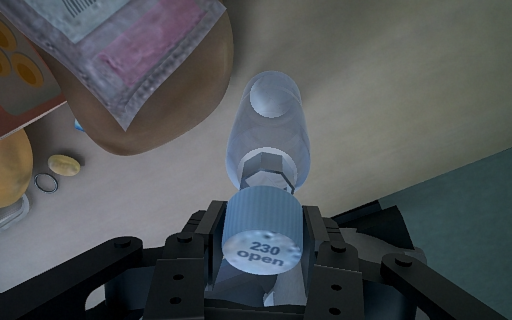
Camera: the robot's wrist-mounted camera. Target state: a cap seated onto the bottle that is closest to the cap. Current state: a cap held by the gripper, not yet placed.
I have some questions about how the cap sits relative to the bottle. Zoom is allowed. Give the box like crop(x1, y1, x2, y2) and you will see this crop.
crop(180, 150, 330, 300)
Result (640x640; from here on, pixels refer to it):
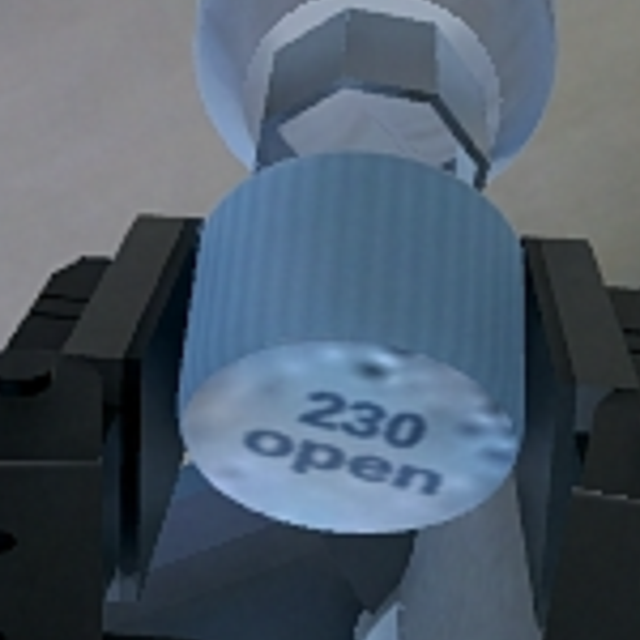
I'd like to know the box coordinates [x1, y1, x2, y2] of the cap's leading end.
[199, 145, 525, 359]
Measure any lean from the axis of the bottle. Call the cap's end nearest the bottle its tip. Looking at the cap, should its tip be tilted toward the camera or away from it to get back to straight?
away
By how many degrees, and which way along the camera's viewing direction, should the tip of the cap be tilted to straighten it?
15.3° away from the camera
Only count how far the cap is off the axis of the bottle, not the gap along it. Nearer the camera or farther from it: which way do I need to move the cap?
Farther from it.
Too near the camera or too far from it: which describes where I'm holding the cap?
Too near the camera.
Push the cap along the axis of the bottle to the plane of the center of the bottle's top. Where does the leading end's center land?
(366, 170)
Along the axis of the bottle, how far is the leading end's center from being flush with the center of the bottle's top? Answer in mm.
18.1 mm
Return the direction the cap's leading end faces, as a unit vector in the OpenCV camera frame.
[0.07, -0.66, 0.75]
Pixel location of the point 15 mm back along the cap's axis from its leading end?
(352, 379)
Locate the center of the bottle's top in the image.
(367, 184)
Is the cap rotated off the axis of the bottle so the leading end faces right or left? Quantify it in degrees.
0.5° right
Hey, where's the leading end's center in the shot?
(360, 260)
